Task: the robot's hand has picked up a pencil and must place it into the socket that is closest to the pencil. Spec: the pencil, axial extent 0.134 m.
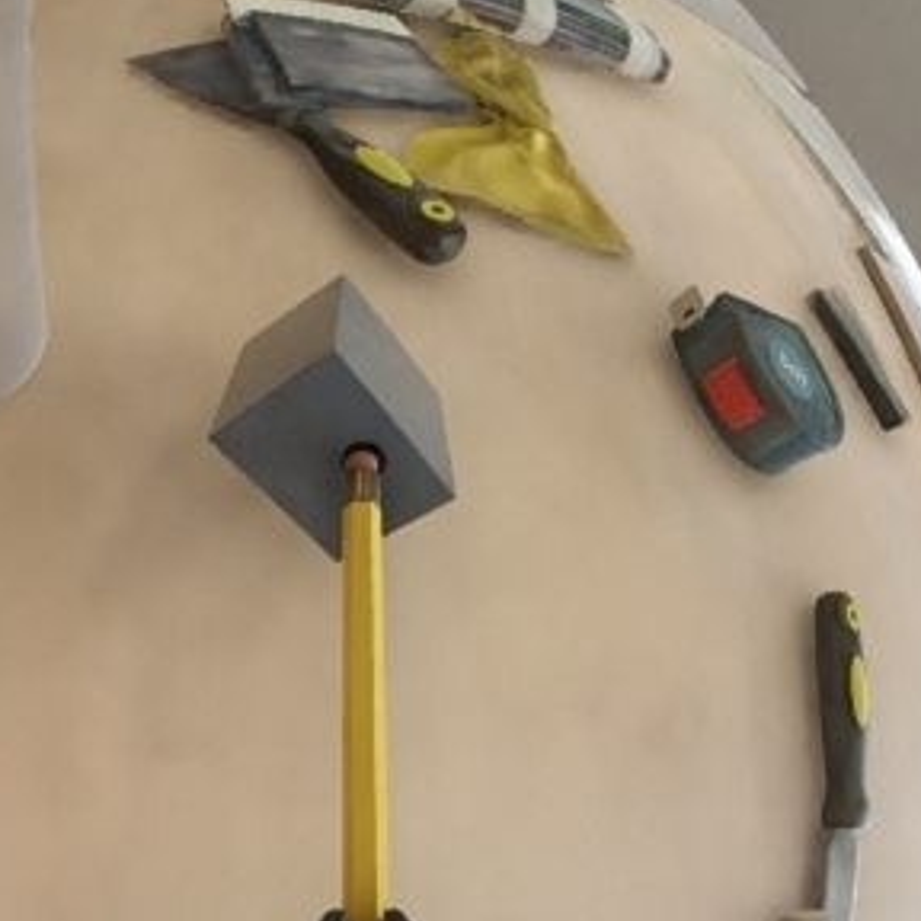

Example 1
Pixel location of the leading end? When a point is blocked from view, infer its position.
(361, 460)
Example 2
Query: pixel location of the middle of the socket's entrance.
(363, 461)
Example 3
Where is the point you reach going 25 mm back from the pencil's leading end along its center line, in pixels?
(362, 554)
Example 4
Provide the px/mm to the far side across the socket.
3.6
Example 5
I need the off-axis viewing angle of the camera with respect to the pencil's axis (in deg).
50
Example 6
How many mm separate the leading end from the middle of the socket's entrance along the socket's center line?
1 mm
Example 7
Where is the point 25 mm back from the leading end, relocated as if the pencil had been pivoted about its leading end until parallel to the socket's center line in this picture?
(360, 529)
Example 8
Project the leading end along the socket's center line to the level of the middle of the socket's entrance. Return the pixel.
(361, 457)
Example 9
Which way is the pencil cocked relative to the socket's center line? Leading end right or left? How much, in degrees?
1° left
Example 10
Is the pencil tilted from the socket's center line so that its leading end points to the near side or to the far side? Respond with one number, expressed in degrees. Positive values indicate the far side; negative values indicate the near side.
-17
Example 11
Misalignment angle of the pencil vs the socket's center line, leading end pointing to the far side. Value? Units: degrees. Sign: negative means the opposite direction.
-17
